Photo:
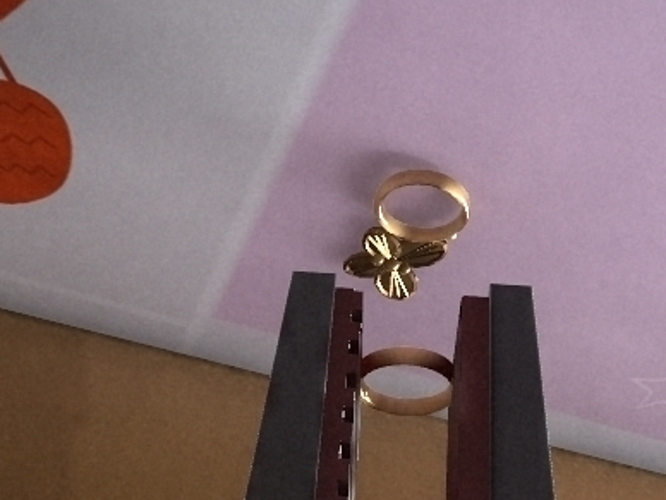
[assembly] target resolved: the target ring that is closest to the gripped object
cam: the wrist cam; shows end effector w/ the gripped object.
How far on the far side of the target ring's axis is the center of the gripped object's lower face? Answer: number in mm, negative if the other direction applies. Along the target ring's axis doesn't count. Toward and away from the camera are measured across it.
0.3
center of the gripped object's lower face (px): (404,374)
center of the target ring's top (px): (423,215)
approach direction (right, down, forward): [0.04, -0.84, 0.55]
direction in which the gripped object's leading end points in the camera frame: [0.01, -0.84, 0.54]
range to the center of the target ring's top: 14.7 cm
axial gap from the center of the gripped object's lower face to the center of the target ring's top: 24.3 mm
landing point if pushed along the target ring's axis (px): (417,215)
